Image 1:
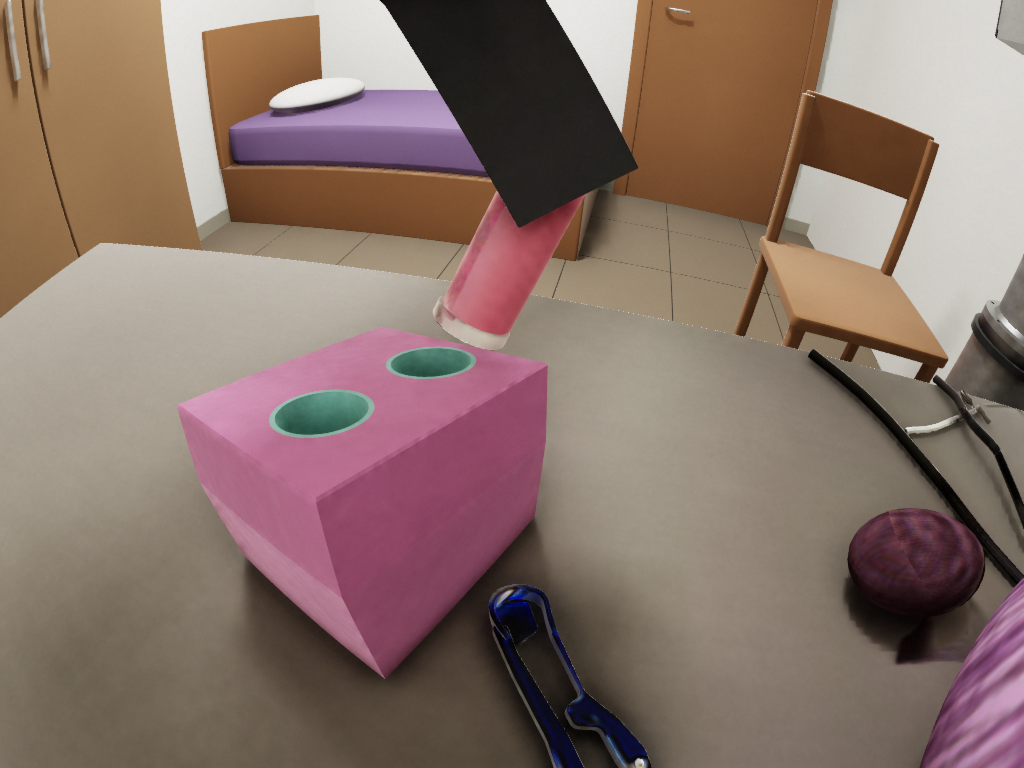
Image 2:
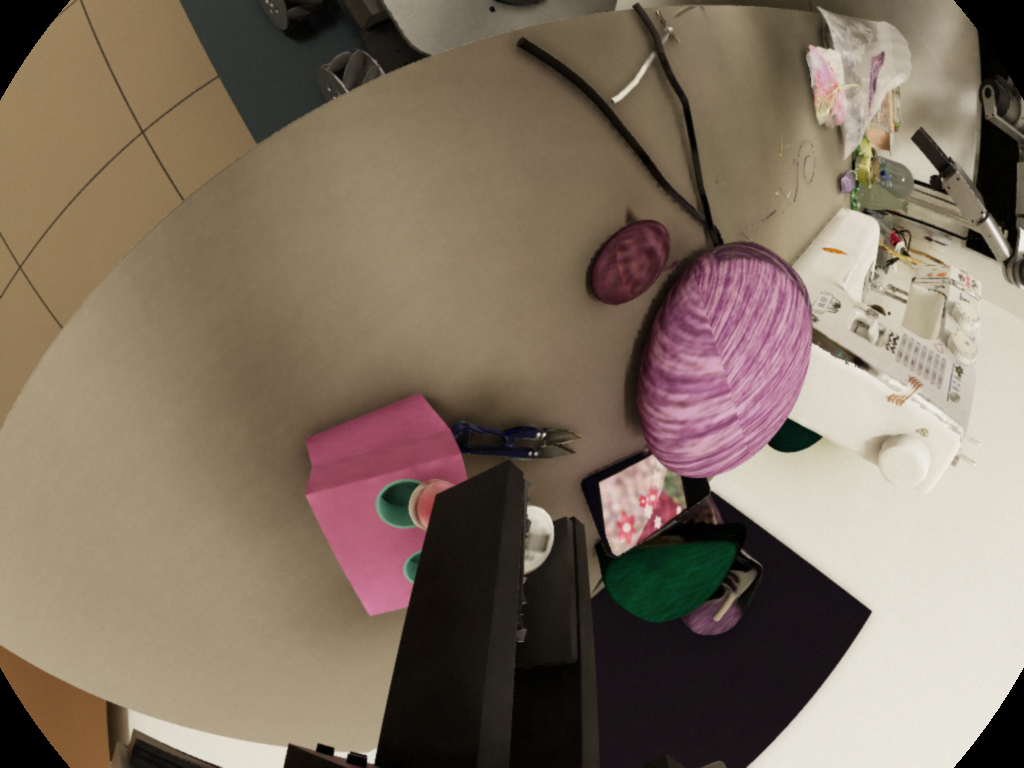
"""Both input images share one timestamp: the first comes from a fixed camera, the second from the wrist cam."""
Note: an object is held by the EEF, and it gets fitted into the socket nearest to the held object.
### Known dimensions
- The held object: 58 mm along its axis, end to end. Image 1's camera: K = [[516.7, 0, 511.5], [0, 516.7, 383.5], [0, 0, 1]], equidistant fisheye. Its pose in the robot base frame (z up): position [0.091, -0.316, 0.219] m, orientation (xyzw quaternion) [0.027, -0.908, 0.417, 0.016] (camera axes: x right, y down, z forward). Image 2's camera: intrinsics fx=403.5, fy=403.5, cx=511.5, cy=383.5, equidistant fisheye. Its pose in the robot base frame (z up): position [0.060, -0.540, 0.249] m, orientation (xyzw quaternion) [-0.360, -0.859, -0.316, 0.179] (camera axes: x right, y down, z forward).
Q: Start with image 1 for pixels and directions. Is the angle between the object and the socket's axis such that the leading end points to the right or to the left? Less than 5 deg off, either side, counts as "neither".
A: left

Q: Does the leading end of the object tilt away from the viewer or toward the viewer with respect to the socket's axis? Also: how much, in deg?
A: away, 6.8 deg

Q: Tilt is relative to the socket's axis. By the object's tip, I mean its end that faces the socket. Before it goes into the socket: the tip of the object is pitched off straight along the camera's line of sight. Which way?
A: Away from the lens

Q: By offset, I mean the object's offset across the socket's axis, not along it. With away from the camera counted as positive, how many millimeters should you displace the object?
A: 5 mm

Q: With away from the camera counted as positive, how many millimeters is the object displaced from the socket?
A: -5 mm

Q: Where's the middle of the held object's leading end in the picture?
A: (467, 328)

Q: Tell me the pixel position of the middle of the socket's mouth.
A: (430, 361)

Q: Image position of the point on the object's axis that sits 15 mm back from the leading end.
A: (492, 279)

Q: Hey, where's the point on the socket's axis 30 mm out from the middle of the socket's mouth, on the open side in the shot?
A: (424, 255)

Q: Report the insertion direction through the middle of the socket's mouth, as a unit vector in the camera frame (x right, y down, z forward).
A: [0.01, 0.92, 0.39]

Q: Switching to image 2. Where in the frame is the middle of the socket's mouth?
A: (406, 504)

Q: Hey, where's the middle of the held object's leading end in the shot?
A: (432, 504)

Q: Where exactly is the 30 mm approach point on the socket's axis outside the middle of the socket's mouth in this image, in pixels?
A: (413, 549)

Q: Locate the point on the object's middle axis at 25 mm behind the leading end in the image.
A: (466, 518)

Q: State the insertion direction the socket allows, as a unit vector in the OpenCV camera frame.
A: [-0.31, -0.28, 0.91]

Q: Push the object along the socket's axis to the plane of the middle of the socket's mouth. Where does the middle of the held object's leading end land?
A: (429, 490)

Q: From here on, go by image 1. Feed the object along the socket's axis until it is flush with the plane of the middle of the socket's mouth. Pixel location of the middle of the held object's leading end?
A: (469, 365)
